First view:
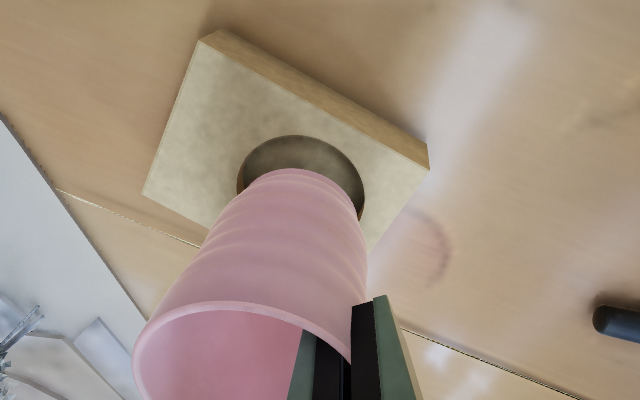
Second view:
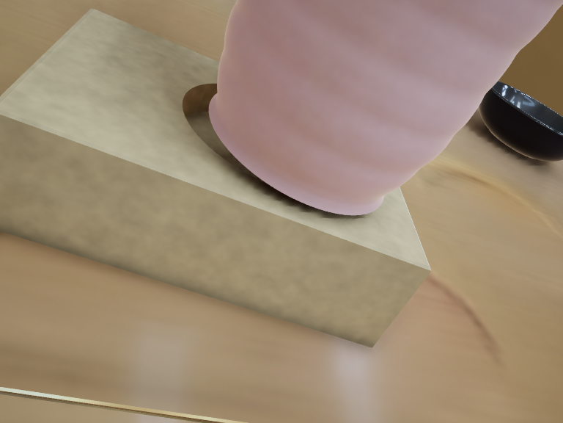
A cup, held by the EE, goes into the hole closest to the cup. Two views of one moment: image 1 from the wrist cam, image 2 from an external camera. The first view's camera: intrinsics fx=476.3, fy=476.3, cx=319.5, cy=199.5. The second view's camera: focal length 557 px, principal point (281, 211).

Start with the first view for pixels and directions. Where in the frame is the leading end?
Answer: (297, 219)
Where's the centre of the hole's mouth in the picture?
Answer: (299, 196)
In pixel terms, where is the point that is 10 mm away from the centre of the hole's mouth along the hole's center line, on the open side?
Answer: (295, 206)
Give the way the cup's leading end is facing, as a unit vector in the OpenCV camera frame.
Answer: [0.13, -0.53, 0.84]
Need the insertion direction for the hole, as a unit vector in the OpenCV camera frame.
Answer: [0.15, -0.47, 0.87]
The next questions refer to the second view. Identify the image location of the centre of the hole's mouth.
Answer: (278, 136)
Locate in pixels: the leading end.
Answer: (297, 150)
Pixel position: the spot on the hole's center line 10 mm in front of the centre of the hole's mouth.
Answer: (291, 110)
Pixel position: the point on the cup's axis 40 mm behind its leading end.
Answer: (368, 34)
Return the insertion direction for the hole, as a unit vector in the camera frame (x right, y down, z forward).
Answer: [-0.41, 0.76, 0.50]
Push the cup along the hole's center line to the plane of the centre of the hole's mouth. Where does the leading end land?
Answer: (293, 158)
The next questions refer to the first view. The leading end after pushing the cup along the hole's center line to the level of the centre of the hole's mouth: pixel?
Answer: (299, 216)
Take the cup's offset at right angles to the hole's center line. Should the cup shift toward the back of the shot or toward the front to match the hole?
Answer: Toward the front
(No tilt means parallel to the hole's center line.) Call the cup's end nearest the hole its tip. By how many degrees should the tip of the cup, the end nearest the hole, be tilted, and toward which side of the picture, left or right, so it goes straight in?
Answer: 2.5° to the right
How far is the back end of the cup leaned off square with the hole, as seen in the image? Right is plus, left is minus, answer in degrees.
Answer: 2.5°
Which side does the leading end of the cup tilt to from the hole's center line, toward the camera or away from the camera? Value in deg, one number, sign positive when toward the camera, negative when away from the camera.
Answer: 3.0
